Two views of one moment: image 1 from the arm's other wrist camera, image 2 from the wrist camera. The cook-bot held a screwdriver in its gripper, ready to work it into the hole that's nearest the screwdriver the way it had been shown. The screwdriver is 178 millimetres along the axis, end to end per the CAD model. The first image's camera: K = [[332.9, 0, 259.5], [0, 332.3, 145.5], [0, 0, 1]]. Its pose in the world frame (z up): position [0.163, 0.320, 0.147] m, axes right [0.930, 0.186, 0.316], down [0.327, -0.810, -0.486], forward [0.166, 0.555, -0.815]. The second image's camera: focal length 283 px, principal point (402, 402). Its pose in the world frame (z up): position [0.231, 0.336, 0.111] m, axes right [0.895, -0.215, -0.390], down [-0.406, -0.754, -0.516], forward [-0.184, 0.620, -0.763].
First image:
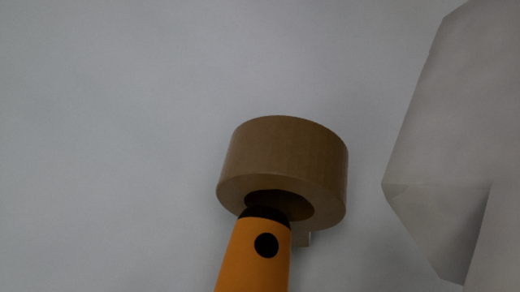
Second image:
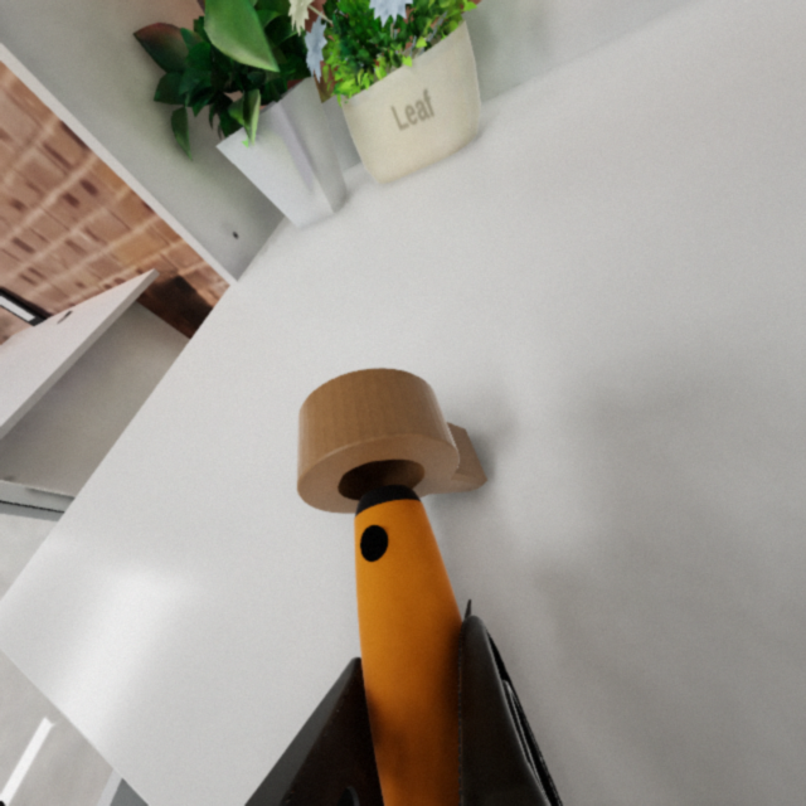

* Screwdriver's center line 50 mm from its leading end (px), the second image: (426, 710)
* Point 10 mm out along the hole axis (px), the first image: (274, 231)

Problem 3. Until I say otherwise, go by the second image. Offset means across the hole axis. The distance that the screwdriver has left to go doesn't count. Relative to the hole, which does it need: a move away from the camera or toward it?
toward

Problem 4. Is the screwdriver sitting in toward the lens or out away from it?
out

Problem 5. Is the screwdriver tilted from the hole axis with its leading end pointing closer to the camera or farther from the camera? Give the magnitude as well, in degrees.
Closer, 0.4 degrees
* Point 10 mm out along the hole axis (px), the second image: (388, 513)
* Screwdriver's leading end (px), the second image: (385, 495)
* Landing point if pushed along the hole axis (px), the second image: (385, 491)
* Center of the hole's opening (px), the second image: (382, 482)
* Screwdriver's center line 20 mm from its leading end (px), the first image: (256, 264)
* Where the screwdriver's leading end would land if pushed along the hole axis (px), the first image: (266, 210)
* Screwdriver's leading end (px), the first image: (265, 214)

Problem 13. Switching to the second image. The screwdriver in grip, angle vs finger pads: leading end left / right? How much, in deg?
Right, 0.4 degrees
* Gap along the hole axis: 0.1 cm
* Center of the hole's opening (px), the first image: (278, 206)

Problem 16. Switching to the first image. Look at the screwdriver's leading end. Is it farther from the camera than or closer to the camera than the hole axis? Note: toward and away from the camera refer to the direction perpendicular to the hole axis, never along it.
Farther

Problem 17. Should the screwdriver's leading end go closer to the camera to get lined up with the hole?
Yes

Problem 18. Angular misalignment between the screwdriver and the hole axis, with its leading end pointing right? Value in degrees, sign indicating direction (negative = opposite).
0.0
